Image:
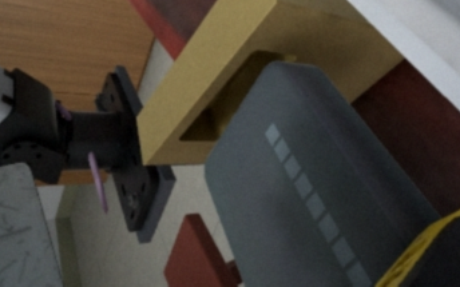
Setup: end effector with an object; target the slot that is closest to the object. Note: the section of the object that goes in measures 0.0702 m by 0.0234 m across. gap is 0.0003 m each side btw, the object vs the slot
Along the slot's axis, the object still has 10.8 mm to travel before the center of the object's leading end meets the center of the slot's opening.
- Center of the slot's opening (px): (233, 101)
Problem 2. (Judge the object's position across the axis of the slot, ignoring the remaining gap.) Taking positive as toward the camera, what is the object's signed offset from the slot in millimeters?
+3 mm
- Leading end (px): (252, 115)
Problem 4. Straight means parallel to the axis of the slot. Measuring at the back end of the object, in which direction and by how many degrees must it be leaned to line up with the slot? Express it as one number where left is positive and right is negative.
+8°
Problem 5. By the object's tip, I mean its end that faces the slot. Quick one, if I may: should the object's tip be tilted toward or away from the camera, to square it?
Toward
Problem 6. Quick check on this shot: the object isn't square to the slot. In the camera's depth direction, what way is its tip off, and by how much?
Away from the camera, 7°
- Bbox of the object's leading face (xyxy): [201, 58, 308, 162]
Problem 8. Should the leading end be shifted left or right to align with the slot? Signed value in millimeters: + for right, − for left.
-6
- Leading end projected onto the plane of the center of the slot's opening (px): (245, 94)
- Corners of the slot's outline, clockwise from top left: (254, 49), (299, 56), (217, 141), (176, 141)
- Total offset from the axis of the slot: 7 mm
